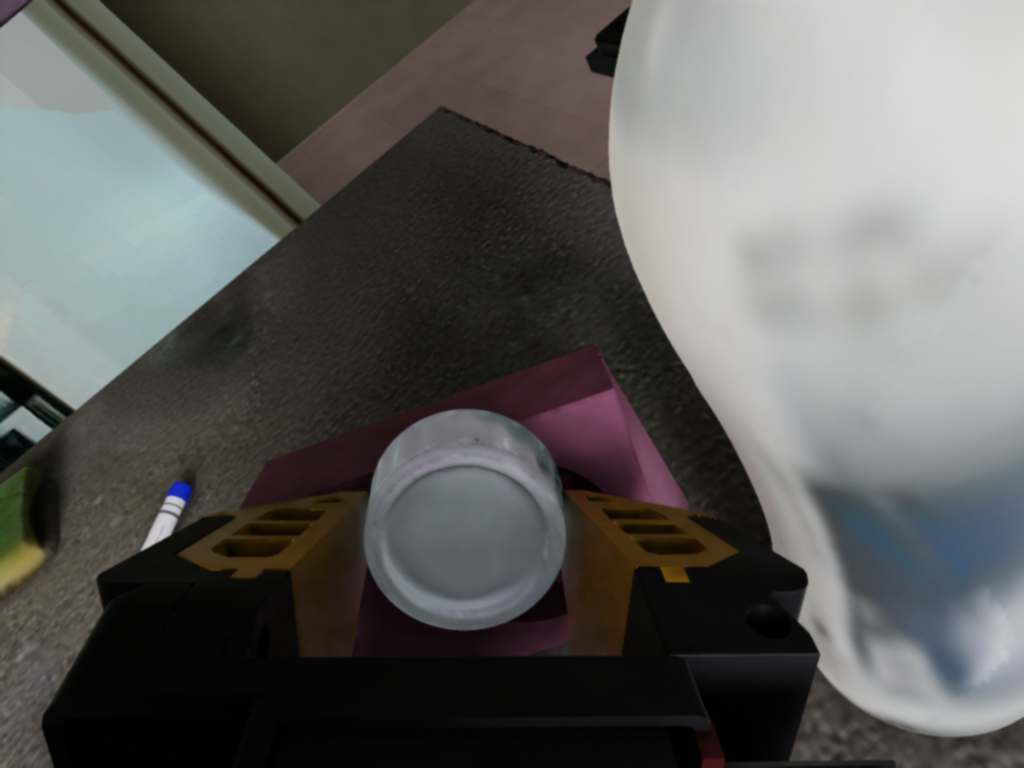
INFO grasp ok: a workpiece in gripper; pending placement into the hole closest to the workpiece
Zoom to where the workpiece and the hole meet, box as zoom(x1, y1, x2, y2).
zoom(160, 180, 730, 750)
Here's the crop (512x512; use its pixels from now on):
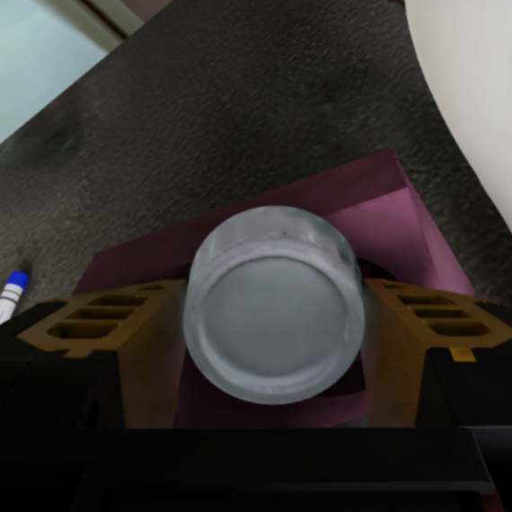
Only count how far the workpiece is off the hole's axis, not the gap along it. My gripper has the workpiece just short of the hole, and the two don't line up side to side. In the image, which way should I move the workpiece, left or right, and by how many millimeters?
Right, 14.5 mm
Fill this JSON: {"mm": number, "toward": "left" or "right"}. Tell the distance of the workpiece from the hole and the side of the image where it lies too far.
{"mm": 14.5, "toward": "left"}
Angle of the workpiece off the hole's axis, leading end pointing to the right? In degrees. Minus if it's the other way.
-1
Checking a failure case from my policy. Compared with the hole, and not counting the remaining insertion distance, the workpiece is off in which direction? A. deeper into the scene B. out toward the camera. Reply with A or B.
B
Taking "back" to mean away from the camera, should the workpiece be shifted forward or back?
back
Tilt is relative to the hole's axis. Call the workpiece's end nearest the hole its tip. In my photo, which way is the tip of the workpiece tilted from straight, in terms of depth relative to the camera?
Away from the camera
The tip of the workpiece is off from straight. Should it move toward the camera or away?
toward
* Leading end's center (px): [275, 286]
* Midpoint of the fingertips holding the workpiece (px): [276, 303]
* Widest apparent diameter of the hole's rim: 172 px
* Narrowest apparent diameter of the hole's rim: 142 px
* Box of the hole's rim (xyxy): [243, 254, 414, 396]
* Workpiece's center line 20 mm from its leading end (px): [274, 321]
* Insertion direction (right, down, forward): [-0.04, -0.39, 0.92]
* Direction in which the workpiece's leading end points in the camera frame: [-0.05, -0.25, 0.97]
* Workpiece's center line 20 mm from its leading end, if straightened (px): [274, 331]
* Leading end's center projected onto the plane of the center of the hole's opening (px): [276, 273]
